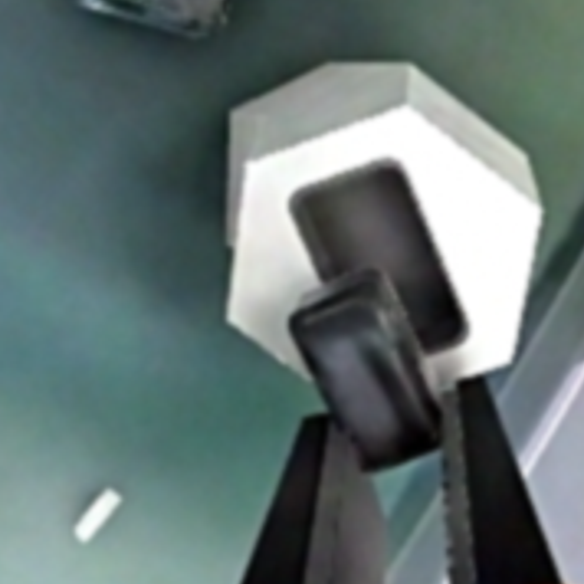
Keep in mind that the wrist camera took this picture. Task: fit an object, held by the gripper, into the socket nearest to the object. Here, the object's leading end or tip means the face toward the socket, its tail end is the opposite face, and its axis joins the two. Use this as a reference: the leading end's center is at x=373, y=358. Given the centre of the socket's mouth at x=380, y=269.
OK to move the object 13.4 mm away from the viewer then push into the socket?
No. That move goes the wrong way. Tilt the object's tail end 9° away from the viewer, pivoting on its leading end. Twist it 3° clockwise, as seen from its tail end. Shift the object 13.4 mm toward the viewer. Then push it straight in.
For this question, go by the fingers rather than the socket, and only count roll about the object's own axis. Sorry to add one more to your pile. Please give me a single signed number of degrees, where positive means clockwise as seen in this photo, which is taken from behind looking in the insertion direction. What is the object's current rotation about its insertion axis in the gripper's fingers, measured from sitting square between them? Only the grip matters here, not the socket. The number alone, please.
-9
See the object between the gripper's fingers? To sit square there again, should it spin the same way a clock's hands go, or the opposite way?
It should spin the same way as a clock's hands, by 9°.
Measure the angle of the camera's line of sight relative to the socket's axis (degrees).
23°
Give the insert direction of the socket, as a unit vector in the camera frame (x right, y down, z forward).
[0.02, -0.18, 0.98]
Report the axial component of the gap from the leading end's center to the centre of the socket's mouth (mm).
2.9 mm
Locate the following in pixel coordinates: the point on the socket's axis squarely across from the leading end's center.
x=379, y=276
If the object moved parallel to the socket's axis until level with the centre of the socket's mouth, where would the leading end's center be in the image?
x=374, y=349
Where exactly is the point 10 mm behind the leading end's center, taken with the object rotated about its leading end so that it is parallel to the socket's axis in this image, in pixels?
x=370, y=389
